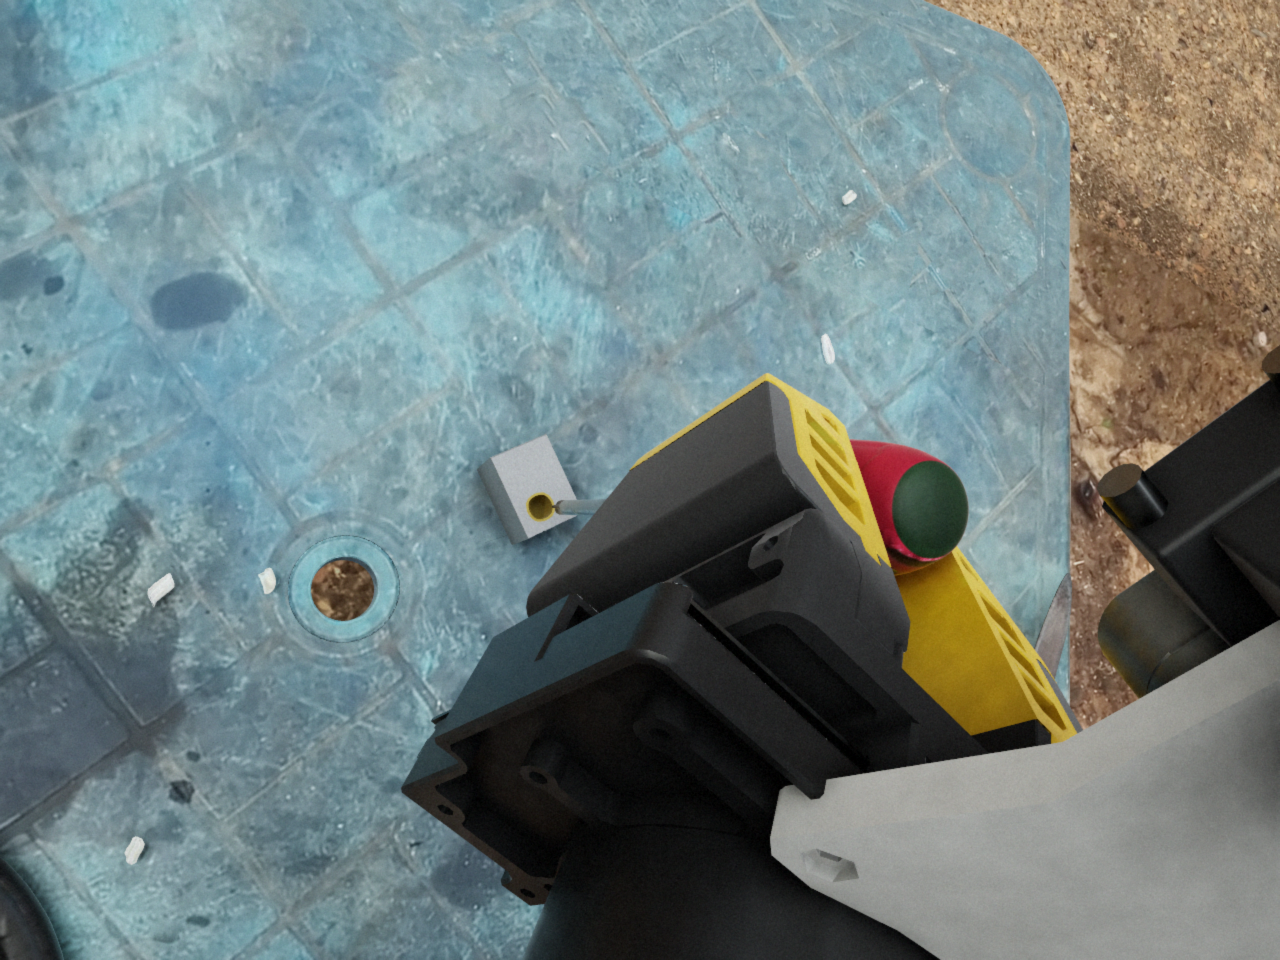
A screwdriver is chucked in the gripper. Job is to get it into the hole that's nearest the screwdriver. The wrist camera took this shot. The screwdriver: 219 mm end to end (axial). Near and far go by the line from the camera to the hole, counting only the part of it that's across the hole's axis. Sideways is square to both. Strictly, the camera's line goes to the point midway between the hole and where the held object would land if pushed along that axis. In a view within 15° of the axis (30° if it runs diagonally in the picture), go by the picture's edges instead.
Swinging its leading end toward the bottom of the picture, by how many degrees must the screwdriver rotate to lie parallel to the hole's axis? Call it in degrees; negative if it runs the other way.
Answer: 8
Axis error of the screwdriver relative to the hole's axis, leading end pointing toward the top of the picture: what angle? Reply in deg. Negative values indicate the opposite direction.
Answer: 8
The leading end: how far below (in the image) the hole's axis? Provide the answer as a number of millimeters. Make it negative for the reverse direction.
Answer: 2.8
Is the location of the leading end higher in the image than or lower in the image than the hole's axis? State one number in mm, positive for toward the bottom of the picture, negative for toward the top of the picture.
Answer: 2.8
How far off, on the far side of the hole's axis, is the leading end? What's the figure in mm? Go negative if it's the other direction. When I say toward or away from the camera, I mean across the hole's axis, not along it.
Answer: 1.2
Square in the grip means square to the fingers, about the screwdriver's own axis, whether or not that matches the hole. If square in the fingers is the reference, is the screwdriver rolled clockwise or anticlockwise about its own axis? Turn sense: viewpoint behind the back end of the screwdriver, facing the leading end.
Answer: Clockwise
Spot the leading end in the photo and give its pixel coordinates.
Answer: (555, 507)
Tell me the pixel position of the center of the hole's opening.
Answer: (540, 507)
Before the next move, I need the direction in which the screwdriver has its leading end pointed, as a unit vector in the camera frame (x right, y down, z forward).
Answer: [-0.40, 0.03, 0.92]
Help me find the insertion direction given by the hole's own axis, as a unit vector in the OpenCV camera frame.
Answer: [-0.36, 0.16, 0.92]
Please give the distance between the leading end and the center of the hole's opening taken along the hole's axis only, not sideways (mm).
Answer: 14.9
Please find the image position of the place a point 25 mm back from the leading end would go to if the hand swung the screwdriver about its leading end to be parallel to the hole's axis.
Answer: (573, 498)
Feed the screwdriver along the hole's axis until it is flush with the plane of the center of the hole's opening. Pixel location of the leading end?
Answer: (545, 511)
